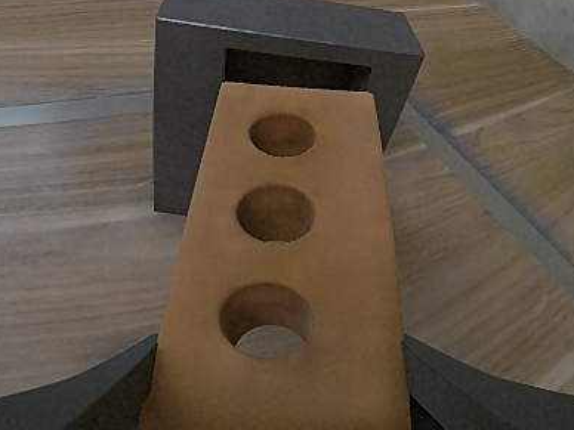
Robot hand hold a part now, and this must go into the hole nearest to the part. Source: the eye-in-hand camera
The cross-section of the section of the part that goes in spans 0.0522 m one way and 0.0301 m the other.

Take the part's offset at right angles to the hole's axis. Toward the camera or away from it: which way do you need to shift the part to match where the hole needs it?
Away
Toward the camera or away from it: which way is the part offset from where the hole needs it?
Toward
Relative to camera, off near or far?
Near
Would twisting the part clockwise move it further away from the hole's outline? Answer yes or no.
No
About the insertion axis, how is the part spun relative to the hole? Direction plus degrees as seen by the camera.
CCW 8°
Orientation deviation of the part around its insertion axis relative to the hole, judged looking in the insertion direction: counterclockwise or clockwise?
counterclockwise
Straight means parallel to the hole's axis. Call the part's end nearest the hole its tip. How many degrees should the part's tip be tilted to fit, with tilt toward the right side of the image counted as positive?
-5°
